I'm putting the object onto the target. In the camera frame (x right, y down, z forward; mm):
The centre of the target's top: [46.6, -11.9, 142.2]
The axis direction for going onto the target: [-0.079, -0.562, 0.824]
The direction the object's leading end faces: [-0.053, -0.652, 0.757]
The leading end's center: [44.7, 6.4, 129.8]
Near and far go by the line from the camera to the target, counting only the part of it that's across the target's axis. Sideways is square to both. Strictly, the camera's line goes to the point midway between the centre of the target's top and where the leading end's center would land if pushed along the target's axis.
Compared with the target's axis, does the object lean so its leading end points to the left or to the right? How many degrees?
5.0° right
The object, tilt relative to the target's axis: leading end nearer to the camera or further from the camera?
nearer
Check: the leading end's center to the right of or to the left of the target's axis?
left
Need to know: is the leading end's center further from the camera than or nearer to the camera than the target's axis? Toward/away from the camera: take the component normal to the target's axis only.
further
